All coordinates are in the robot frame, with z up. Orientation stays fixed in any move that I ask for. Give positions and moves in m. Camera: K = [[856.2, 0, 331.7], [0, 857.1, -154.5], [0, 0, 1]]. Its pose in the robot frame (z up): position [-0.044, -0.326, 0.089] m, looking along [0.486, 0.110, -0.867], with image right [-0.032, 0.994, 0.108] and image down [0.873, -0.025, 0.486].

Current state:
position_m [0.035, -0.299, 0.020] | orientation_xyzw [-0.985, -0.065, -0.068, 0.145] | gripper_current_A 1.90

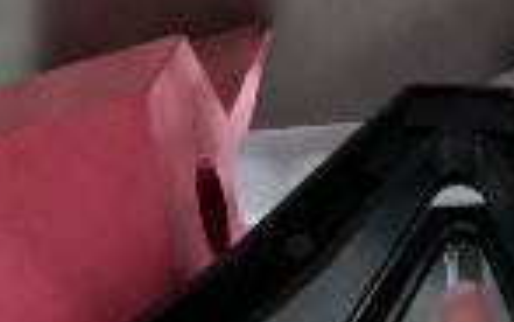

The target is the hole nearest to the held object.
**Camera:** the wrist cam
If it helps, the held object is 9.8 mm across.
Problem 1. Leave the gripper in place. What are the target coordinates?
[0.035, -0.299, 0.020]
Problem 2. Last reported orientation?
[-0.985, -0.065, -0.068, 0.145]
